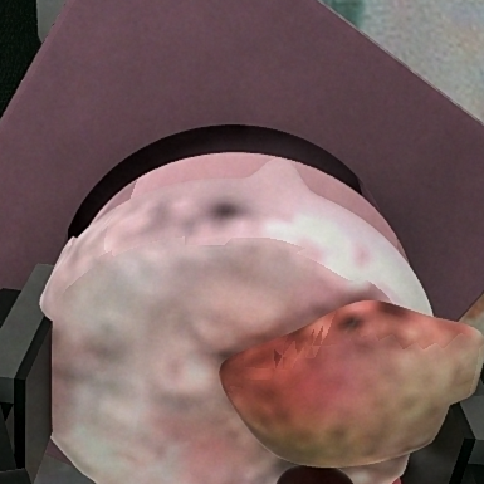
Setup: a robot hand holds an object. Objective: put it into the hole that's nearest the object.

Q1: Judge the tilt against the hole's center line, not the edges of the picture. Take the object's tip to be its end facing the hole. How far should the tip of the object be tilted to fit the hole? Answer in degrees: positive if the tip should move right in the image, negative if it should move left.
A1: -11°
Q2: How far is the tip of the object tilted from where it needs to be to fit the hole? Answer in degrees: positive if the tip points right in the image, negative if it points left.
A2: +11°
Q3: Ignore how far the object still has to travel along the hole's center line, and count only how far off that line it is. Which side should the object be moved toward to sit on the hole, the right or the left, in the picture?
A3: left
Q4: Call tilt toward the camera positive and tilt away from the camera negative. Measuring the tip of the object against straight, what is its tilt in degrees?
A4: +6°
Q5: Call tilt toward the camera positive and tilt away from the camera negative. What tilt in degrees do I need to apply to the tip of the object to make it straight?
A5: -6°
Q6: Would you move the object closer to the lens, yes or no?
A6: No
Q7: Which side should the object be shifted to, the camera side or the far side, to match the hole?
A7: The far side, 6 mm.
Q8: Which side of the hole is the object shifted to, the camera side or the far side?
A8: The camera side, 6 mm.
